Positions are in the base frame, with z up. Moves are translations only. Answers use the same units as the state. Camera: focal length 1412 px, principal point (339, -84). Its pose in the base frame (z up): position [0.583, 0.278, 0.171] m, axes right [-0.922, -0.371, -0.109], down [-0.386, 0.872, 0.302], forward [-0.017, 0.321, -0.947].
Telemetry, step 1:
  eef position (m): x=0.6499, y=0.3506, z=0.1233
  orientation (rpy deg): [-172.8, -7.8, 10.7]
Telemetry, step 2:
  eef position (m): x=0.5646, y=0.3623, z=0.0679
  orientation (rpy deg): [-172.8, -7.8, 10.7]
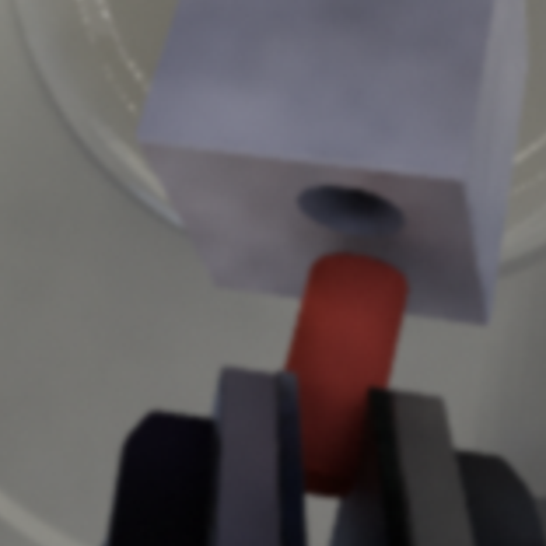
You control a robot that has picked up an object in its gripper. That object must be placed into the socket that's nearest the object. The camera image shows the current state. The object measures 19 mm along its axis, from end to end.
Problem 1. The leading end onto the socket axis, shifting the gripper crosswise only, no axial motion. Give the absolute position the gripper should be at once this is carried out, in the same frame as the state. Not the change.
x=0.5677, y=0.3572, z=0.0720
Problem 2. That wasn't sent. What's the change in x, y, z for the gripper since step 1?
x=-0.0853, y=0.0117, z=-0.0554
